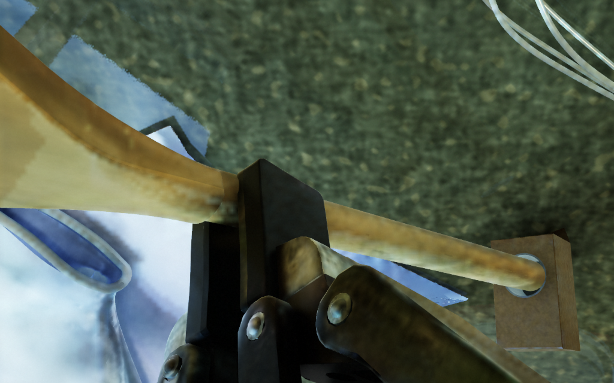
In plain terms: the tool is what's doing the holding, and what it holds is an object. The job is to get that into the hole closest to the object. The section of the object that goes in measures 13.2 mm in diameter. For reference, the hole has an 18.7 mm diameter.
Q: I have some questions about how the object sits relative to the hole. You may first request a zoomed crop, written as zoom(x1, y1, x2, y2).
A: zoom(450, 200, 600, 350)
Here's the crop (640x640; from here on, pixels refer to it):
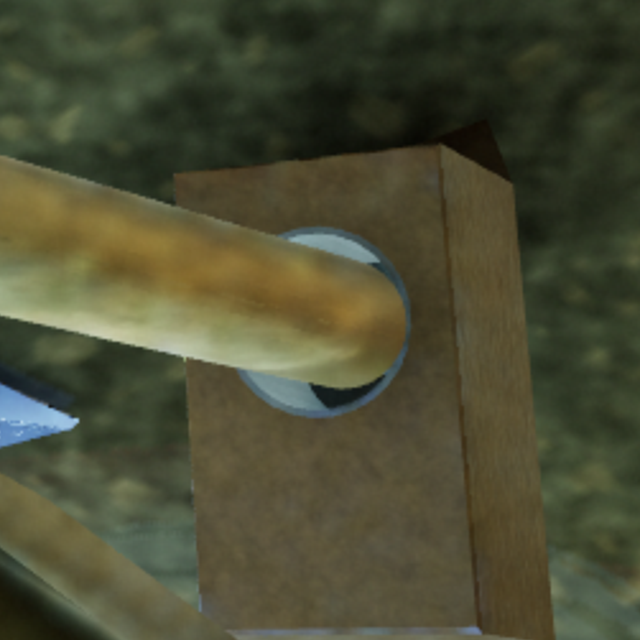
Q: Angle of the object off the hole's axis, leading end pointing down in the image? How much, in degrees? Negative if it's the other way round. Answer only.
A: -2
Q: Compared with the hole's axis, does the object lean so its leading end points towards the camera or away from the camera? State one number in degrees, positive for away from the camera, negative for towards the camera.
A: -1
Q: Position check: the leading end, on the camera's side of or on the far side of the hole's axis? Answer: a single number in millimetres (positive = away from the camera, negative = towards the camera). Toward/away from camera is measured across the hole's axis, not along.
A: -7.6
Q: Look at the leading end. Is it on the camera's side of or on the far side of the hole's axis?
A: Camera's side
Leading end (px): [347, 325]
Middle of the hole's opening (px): [315, 321]
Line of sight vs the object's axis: 22°
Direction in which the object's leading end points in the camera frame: [0.64, 0.21, 0.74]
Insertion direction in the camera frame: [0.61, 0.23, 0.75]
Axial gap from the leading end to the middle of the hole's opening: 11.2 mm
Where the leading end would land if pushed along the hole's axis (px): [385, 339]
